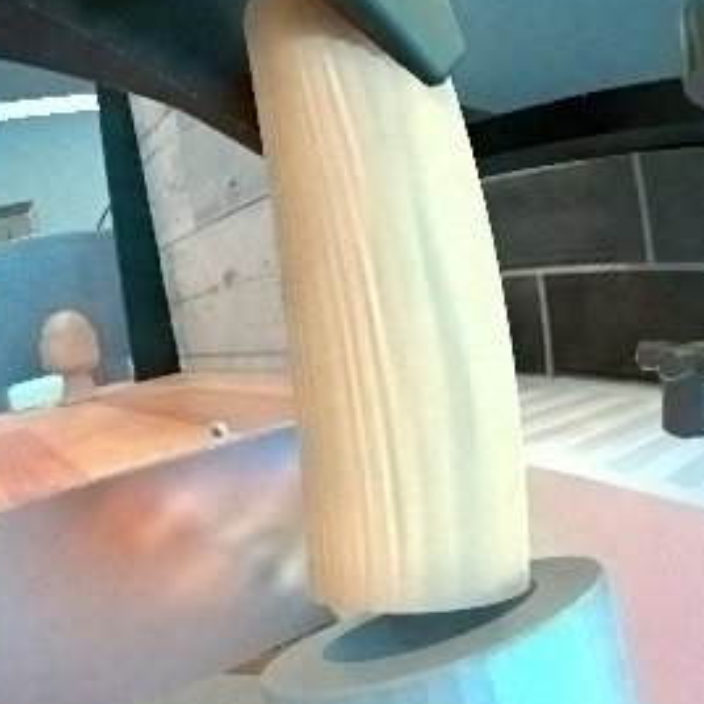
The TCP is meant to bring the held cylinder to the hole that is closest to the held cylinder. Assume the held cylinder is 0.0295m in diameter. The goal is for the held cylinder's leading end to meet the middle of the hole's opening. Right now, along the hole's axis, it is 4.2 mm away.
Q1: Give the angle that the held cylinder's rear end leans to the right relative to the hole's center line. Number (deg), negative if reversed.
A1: 16

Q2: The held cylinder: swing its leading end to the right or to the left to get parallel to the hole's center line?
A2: Right

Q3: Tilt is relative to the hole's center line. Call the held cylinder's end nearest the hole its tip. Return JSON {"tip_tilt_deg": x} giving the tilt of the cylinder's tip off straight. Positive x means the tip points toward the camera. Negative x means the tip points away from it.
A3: {"tip_tilt_deg": -3}

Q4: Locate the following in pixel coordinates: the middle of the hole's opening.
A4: (428, 617)

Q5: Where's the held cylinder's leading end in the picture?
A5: (419, 587)

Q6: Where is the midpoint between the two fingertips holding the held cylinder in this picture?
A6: (381, 127)

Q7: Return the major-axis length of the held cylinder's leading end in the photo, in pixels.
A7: 219

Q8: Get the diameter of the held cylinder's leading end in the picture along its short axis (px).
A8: 44

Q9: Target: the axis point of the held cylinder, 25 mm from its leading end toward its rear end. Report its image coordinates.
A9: (405, 398)

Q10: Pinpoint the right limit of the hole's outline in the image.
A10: (534, 579)

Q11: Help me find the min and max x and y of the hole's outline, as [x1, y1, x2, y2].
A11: [322, 576, 537, 662]

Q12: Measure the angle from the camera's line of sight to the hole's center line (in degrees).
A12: 78

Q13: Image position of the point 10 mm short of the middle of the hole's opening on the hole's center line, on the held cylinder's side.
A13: (405, 546)

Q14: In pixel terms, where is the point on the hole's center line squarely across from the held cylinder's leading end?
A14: (419, 587)

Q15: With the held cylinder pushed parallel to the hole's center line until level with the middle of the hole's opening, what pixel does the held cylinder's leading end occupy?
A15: (428, 616)
